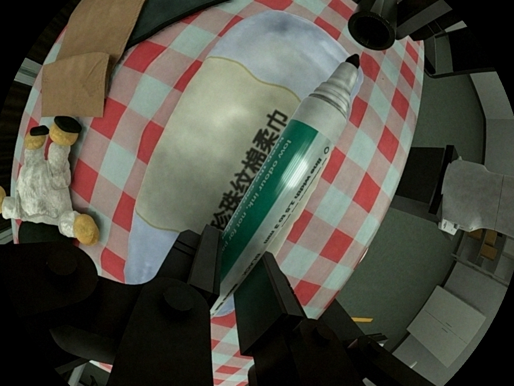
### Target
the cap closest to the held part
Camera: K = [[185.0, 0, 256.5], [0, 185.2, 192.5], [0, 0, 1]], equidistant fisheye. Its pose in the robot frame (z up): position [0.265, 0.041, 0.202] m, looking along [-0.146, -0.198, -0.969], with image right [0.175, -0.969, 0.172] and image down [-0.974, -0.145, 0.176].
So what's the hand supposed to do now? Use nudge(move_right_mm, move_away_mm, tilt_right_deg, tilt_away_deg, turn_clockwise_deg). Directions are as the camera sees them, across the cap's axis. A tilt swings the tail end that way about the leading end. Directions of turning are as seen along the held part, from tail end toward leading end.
nudge(1.7, -9.7, 5, -8, 0)
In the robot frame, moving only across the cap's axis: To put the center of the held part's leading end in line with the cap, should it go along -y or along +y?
+y
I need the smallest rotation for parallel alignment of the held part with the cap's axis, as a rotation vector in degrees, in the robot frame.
[3, 9, 1]
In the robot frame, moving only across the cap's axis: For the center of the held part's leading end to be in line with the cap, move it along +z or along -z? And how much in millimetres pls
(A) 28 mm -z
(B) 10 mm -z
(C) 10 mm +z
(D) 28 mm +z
C
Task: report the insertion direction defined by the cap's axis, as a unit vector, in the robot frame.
[0.95, -0.30, 0.00]
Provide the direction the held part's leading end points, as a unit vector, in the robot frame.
[0.93, -0.32, 0.16]
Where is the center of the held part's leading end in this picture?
[357, 55]
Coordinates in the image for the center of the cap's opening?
[371, 32]
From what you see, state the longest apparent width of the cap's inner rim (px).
40
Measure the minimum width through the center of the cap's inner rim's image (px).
27
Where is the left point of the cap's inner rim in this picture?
[352, 24]
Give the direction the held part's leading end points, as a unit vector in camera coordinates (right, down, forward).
[0.50, -0.83, -0.23]
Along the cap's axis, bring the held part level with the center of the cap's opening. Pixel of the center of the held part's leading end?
[359, 48]
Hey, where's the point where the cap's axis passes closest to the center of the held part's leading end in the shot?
[368, 38]
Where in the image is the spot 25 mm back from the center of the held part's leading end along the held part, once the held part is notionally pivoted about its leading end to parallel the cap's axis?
[335, 105]
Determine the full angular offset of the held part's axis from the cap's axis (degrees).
9
